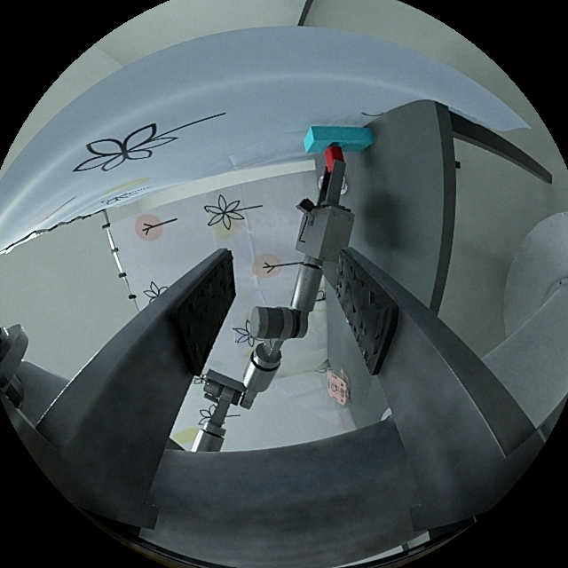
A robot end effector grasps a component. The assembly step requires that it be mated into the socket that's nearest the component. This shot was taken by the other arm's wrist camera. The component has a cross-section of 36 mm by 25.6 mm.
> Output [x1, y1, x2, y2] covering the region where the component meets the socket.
[290, 90, 390, 190]
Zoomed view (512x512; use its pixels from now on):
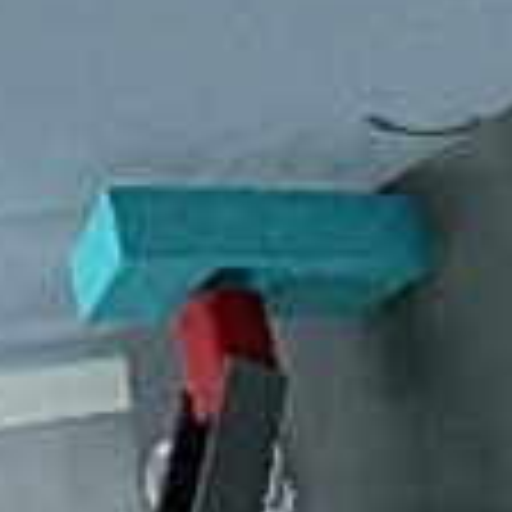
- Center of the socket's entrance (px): (236, 284)
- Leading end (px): (218, 302)
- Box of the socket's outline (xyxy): [186, 266, 290, 302]
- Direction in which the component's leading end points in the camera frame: [-0.17, -0.94, -0.28]
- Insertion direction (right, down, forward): [-0.15, -0.95, -0.26]
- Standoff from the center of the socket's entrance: 1.9 mm
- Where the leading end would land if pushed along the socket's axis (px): (217, 298)
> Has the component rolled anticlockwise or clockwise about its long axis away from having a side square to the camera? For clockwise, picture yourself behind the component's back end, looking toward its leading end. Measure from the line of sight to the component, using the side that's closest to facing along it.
Clockwise
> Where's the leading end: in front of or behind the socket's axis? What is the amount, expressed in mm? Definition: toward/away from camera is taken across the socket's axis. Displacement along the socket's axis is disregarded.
Can't tell exactly from this view: somewhere between 3.0 mm in front and 19.0 mm behind. I'd look again from closer, or from another side.
